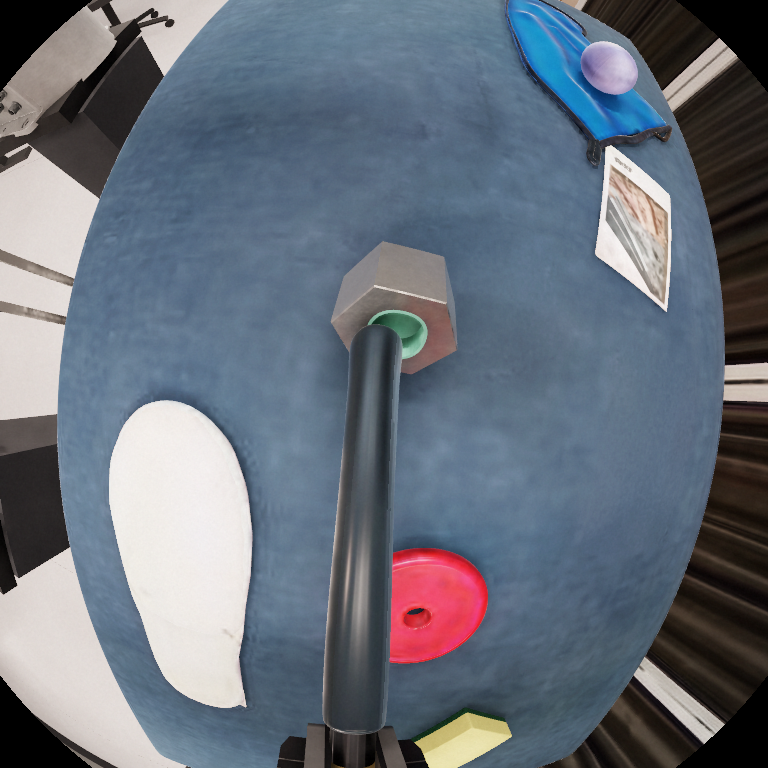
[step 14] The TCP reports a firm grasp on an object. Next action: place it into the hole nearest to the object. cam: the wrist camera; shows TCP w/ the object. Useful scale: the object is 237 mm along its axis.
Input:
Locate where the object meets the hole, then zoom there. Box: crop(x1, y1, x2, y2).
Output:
crop(200, 260, 490, 550)
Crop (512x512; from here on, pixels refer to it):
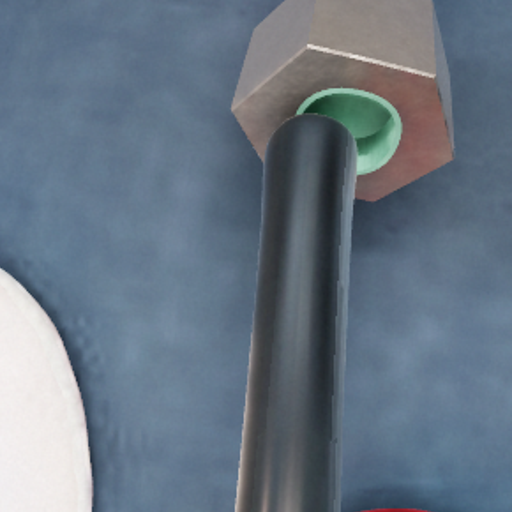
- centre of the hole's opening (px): (345, 135)
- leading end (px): (311, 145)
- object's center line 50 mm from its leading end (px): (296, 356)
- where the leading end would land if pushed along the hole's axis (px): (312, 135)

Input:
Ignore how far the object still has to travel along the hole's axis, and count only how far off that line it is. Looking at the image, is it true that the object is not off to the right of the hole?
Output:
Yes

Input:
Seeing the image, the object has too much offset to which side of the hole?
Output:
The left

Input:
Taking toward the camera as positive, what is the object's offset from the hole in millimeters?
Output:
-1.3 mm

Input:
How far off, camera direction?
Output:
1.3 mm too far from the camera.
